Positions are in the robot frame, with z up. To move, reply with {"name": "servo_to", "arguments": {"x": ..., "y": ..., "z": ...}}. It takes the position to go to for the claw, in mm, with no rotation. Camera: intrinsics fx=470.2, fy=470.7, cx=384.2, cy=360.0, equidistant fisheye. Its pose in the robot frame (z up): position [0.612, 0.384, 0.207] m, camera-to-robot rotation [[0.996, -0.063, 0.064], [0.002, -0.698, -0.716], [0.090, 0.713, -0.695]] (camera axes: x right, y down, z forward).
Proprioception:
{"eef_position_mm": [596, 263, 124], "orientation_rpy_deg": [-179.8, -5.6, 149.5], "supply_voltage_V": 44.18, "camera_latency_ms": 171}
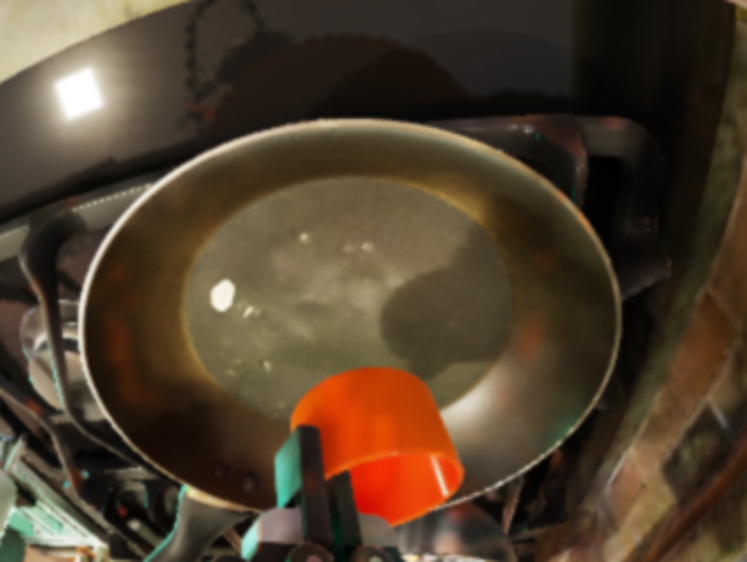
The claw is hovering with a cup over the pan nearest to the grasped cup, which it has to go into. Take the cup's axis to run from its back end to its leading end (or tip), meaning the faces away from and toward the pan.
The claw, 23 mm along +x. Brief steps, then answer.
Now at [596, 263, 124]
Move by [23, 0, 0]
x: 596 + 23 = 619
y: 263 + 0 = 263
z: 124 + 0 = 124
So: {"name": "servo_to", "arguments": {"x": 619, "y": 263, "z": 124}}
